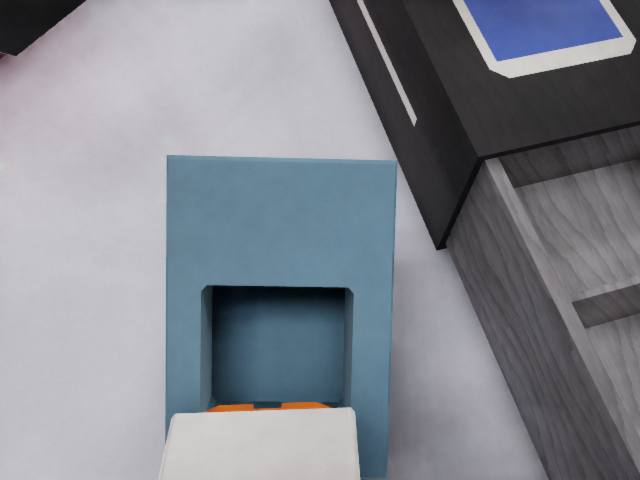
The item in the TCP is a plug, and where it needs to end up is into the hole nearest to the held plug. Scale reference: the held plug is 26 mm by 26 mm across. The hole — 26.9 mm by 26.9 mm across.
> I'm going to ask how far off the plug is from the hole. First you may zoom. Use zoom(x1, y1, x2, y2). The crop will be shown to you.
zoom(100, 200, 380, 480)
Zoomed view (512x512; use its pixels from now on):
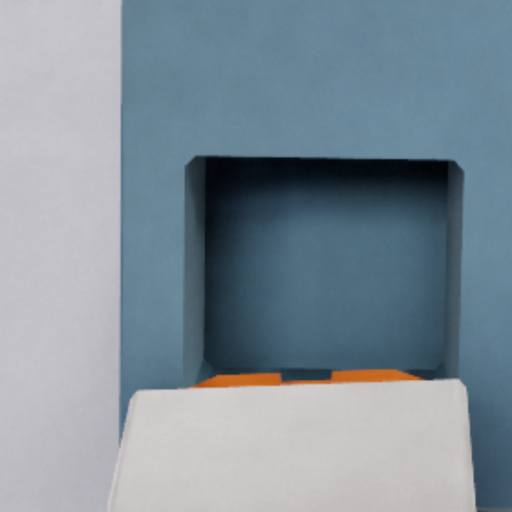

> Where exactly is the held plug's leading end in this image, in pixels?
(312, 434)

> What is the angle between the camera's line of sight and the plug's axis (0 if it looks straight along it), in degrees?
46°

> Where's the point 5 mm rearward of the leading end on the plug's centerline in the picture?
(310, 479)

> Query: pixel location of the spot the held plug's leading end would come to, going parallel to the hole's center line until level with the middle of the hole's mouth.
(316, 379)

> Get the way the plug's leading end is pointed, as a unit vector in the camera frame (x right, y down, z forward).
[-0.02, -0.52, 0.86]

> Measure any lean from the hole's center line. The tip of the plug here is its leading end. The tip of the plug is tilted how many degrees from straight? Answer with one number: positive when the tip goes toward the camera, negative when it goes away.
+26°

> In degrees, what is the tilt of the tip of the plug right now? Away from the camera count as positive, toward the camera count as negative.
-26°

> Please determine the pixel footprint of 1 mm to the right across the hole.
10.3

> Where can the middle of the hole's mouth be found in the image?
(322, 294)

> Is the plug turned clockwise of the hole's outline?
No.

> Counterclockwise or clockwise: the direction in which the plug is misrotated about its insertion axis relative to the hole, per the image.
counterclockwise

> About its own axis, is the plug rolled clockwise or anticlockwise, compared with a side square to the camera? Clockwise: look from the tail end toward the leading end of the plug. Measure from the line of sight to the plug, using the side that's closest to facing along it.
anticlockwise

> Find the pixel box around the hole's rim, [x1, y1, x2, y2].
[182, 155, 464, 430]

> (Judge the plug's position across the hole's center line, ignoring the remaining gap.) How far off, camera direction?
8.5 mm too far from the camera.

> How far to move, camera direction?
8.5 mm toward the camera.
